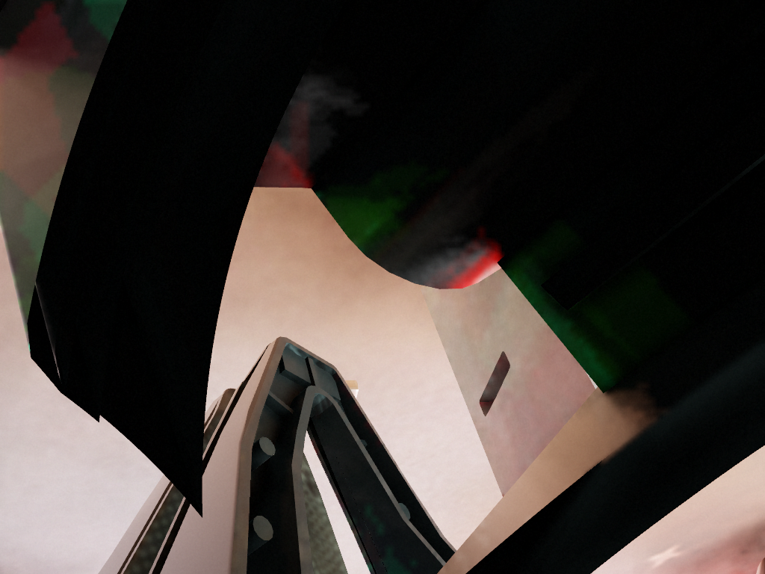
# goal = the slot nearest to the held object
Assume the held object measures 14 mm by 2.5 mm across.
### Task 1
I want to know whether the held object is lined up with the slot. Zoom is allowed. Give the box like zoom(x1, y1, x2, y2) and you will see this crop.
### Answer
zoom(320, 230, 560, 470)
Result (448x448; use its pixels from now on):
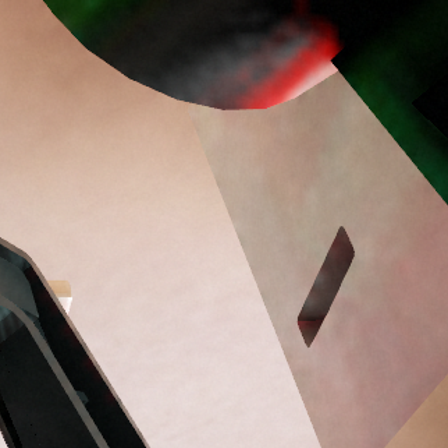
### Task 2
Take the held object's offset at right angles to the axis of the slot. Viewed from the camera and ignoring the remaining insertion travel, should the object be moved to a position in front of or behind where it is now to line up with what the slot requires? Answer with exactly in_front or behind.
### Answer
behind
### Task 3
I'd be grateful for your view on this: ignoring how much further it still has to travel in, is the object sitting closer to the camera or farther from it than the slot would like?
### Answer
closer
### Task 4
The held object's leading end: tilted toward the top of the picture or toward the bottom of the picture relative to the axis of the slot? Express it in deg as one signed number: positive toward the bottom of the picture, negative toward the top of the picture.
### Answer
3
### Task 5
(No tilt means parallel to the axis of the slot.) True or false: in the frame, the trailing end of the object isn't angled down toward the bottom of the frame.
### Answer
True
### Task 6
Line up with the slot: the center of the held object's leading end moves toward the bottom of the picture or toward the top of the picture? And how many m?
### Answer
Down, 0.0005 m
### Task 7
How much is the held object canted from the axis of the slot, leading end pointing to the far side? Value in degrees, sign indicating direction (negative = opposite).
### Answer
-2
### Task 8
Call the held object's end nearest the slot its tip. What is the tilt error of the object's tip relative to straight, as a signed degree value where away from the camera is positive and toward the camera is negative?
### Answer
-2°
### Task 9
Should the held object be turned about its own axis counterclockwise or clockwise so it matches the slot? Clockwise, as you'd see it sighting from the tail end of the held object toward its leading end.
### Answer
Clockwise
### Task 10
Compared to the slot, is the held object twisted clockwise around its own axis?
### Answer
No
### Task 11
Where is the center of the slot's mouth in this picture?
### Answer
[324, 289]
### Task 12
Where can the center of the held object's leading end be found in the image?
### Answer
[69, 298]
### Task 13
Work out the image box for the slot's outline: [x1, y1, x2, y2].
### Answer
[297, 229, 354, 344]
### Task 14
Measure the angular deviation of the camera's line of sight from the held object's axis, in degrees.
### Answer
76 deg
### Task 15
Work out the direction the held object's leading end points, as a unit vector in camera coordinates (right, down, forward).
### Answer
[0.96, 0.04, 0.27]
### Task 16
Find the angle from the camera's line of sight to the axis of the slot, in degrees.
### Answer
63 deg
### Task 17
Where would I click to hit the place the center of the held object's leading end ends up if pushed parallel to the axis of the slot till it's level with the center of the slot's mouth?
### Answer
[327, 283]
